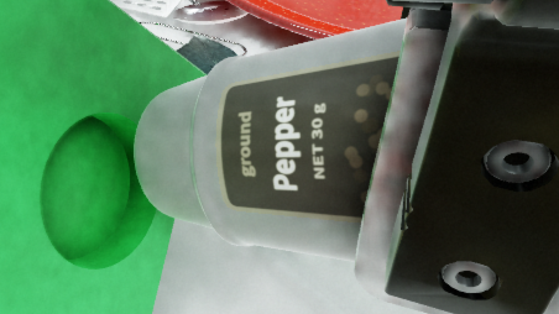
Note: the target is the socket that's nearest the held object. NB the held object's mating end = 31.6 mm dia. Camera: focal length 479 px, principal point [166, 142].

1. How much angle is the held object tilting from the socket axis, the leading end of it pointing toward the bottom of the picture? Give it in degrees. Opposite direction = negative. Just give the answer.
5
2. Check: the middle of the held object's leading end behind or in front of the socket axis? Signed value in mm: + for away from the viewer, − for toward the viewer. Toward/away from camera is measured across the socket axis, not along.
8
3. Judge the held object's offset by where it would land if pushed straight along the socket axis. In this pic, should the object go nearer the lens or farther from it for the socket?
Nearer
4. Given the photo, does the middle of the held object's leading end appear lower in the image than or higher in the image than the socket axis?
Higher
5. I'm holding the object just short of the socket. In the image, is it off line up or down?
up
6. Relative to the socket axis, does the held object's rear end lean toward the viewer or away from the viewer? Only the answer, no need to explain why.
Away
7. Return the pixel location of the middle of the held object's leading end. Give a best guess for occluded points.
[163, 153]
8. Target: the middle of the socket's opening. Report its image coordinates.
[107, 190]
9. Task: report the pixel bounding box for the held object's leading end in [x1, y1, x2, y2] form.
[128, 98, 192, 208]
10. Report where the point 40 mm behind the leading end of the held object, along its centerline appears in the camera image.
[340, 147]
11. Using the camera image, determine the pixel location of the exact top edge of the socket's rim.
[115, 113]
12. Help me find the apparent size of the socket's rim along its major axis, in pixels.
158 px
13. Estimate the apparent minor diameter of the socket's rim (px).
118 px
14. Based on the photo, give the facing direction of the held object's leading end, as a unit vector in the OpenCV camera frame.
[-0.82, 0.04, 0.57]
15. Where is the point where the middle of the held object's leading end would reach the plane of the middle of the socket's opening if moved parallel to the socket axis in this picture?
[134, 151]
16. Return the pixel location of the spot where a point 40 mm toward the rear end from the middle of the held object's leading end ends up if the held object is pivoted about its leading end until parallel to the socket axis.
[331, 163]
